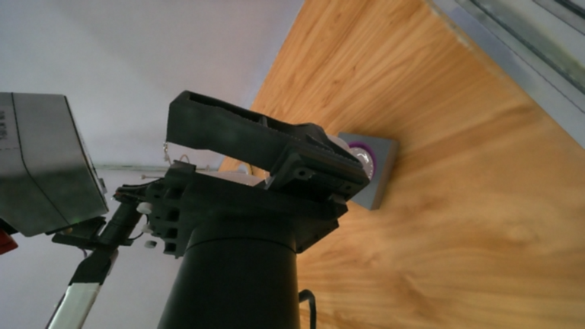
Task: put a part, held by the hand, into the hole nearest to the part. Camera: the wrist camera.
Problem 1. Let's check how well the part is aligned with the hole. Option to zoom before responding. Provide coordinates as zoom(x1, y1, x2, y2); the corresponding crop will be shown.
zoom(300, 120, 400, 220)
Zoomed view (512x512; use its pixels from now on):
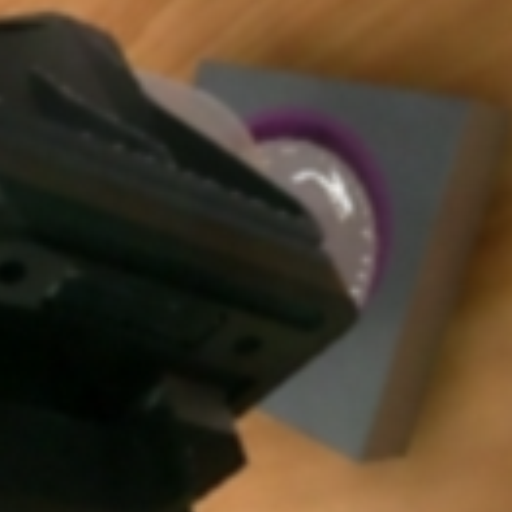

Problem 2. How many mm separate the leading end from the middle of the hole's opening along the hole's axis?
15 mm

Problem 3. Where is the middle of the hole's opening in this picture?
(274, 229)

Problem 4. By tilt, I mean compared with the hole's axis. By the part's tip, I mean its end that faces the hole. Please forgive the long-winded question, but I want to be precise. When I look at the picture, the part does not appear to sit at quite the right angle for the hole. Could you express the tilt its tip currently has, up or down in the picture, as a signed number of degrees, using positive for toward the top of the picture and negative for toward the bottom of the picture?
-3.0°

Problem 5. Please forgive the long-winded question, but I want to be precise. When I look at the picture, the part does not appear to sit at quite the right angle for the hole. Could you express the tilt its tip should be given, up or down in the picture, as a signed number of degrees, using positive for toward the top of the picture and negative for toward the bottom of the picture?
+3.0°

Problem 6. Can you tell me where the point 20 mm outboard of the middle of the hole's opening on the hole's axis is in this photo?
(227, 224)

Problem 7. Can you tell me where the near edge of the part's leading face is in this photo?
(378, 260)

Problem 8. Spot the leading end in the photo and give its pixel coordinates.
(276, 250)

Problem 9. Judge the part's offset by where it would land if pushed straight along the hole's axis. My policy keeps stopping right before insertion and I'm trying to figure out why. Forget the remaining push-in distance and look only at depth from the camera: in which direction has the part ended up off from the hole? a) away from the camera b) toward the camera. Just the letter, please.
b

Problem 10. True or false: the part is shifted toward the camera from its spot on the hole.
True

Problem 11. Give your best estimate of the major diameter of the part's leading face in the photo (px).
220 px

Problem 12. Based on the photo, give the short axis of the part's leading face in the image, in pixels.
185 px

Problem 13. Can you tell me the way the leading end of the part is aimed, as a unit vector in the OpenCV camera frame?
[0.84, 0.11, 0.54]

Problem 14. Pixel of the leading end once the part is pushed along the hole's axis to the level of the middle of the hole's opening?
(311, 253)
